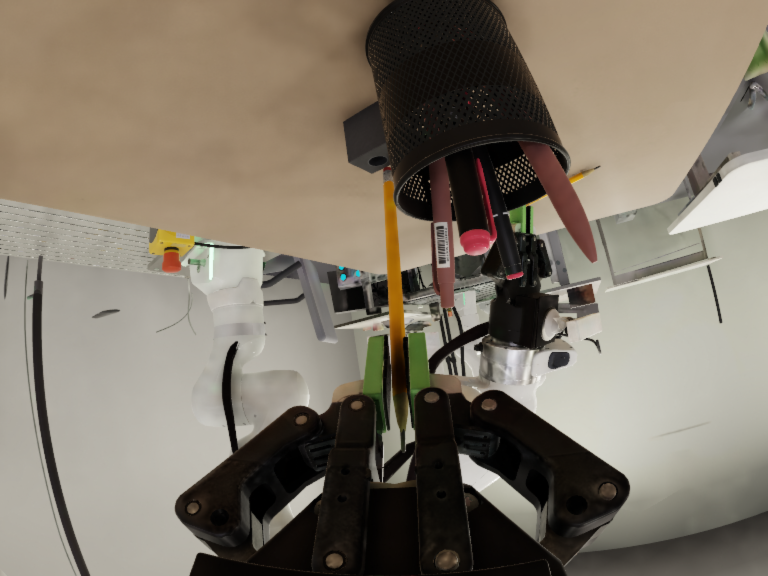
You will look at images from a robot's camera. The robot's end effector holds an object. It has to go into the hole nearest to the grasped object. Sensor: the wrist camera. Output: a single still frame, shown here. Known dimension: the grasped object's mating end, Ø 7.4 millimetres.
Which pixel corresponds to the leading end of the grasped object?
(387, 169)
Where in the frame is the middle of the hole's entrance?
(377, 161)
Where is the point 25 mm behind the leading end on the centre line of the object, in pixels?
(389, 192)
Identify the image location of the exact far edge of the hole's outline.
(378, 165)
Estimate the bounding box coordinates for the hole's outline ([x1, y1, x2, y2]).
[368, 156, 387, 165]
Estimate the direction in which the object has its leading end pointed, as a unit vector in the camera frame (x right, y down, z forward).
[-0.03, -0.83, 0.56]
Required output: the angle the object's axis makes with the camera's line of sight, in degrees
37
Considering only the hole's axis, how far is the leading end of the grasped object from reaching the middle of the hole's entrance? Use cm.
0.31 cm
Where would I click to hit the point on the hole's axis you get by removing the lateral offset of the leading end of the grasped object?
(378, 165)
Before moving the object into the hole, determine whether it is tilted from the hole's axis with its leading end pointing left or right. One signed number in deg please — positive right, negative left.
4
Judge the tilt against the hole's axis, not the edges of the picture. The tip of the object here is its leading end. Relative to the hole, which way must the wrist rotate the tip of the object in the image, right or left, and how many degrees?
Left, 4 degrees
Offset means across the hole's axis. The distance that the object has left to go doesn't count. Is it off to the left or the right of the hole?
right
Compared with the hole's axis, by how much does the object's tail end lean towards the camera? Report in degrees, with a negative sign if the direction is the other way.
24
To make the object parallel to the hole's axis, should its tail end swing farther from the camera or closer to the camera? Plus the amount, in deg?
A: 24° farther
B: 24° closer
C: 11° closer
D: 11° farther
A
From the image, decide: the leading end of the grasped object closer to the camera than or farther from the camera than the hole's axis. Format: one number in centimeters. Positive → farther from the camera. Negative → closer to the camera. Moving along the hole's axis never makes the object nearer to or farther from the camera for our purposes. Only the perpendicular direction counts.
0.92
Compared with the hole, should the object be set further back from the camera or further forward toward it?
Further forward
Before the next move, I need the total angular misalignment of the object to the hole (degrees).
24
